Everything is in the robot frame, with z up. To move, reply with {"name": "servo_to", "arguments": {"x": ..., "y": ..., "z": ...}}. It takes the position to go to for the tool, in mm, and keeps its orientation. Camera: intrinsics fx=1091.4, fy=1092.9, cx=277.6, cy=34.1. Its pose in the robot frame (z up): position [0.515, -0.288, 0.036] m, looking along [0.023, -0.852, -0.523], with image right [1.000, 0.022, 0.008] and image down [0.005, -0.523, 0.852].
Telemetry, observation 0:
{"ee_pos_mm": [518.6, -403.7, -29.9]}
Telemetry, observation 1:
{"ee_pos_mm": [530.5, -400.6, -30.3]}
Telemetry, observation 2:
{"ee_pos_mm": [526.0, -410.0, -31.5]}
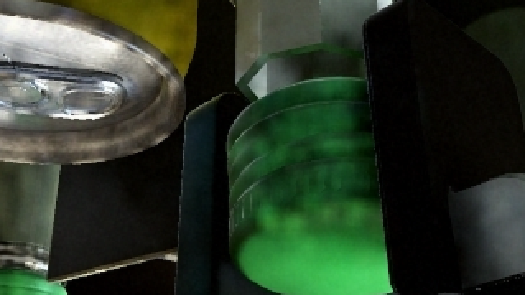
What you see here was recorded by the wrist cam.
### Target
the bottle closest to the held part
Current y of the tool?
-410.0 mm

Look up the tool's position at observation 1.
[530.5, -400.6, -30.3]
